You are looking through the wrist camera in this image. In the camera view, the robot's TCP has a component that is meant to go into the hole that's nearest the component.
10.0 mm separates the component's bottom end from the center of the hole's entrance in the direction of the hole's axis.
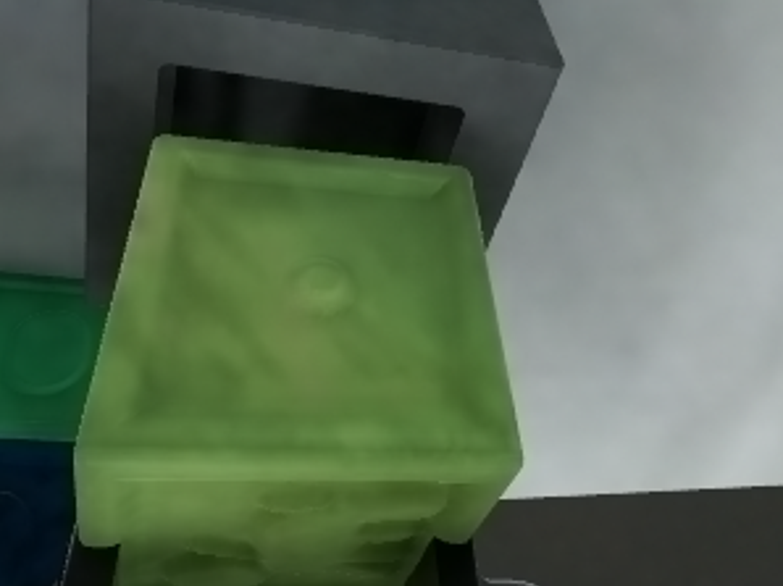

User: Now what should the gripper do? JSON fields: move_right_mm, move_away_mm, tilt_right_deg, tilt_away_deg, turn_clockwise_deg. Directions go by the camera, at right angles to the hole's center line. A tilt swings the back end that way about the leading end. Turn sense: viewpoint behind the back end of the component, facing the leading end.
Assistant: {"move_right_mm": -1.0, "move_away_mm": -2.9, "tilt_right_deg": -1, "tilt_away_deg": -5, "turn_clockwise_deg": 1}
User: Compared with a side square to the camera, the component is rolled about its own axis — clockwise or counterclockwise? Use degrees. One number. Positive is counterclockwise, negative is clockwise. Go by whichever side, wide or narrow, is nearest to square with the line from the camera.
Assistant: -6.6
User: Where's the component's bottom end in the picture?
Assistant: (296, 244)
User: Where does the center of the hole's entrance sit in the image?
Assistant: (295, 196)
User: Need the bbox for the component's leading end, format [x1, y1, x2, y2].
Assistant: [145, 127, 471, 330]
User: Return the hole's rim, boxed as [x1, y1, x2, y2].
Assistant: [142, 60, 467, 300]
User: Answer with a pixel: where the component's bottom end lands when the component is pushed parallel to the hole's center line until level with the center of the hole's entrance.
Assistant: (299, 207)
